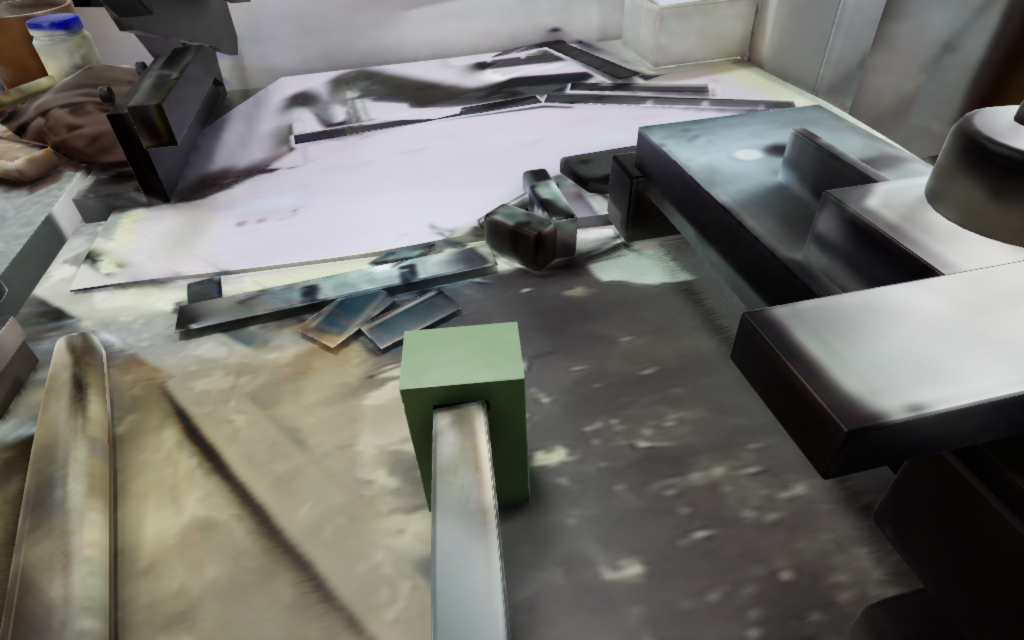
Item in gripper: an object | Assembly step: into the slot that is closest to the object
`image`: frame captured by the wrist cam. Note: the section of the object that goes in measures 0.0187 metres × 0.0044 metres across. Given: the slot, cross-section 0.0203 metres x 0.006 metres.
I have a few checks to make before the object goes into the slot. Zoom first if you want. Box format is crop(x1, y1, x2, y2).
crop(370, 350, 570, 550)
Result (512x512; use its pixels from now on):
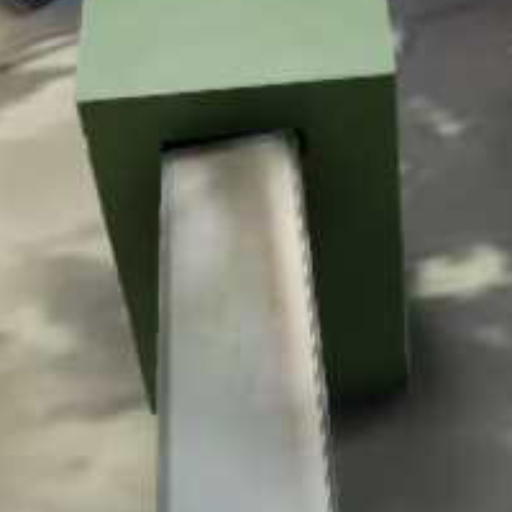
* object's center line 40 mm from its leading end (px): [242, 432]
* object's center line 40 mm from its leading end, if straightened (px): [233, 418]
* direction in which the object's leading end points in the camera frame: [-0.10, -0.69, 0.72]

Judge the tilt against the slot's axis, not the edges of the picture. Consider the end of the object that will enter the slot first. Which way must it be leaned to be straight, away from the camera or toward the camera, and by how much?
Away from the camera, 4°

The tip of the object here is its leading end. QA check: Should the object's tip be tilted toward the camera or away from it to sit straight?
The tip should be tilted 4° away from the camera.
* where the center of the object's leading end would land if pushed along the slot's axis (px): [230, 141]
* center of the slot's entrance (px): [232, 149]
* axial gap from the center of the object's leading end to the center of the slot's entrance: 1.5 mm

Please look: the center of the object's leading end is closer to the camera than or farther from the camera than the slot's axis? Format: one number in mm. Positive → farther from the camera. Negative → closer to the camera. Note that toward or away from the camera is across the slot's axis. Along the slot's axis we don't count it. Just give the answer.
-1.7

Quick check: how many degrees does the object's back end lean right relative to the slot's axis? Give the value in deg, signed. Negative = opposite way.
1
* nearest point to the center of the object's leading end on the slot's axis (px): [232, 158]
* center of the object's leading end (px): [230, 149]
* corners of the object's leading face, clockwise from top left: [159, 151], [294, 128], [300, 148], [167, 171]

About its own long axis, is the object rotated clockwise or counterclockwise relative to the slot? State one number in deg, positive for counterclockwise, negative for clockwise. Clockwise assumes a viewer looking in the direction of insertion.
7

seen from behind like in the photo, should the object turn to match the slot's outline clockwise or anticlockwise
clockwise
